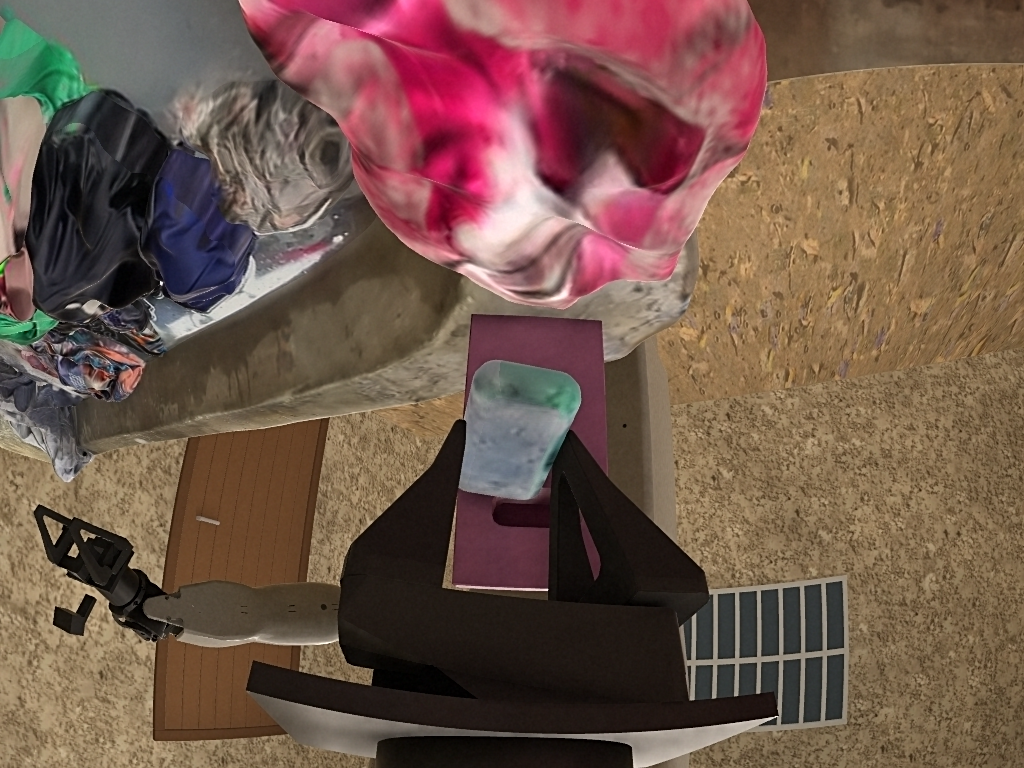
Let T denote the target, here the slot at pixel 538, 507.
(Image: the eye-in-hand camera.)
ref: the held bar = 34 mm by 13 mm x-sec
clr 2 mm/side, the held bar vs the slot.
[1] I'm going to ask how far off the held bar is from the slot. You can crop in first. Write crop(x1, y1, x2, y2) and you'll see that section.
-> crop(360, 310, 630, 580)
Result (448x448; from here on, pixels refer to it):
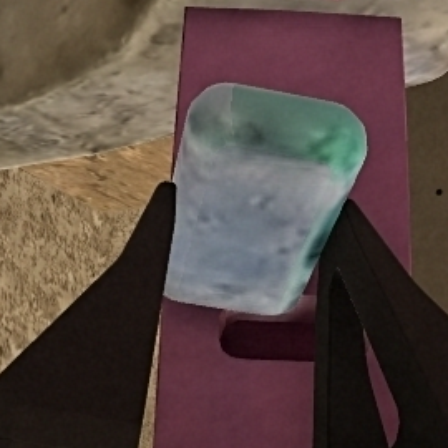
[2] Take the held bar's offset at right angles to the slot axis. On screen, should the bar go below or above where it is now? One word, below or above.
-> below
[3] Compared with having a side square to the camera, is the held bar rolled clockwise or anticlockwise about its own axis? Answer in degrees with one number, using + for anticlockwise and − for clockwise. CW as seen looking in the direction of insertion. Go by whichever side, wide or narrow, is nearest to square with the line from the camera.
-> 12
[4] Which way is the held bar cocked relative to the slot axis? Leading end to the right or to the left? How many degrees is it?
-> left, 10 degrees
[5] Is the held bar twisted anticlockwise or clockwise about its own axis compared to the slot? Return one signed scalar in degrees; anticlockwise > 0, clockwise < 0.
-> -3
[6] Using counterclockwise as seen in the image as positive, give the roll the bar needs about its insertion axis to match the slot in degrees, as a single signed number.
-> 3
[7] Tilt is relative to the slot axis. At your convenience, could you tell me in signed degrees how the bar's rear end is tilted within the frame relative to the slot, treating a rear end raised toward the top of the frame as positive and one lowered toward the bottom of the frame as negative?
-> +20°
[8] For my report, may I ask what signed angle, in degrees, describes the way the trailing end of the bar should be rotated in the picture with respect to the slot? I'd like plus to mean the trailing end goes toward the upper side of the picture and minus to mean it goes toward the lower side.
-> -20°
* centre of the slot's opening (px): [295, 327]
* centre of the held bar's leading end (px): [222, 293]
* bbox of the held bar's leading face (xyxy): [161, 269, 282, 318]
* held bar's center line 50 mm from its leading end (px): [271, 150]
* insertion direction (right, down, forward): [-0.04, 0.41, 0.91]
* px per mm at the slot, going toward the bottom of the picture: 3.9
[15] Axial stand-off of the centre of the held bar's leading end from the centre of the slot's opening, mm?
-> Unclear when looking along the axis: probably 0 to 21 mm. A side view would settle it.
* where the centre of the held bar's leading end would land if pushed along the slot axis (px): [222, 305]
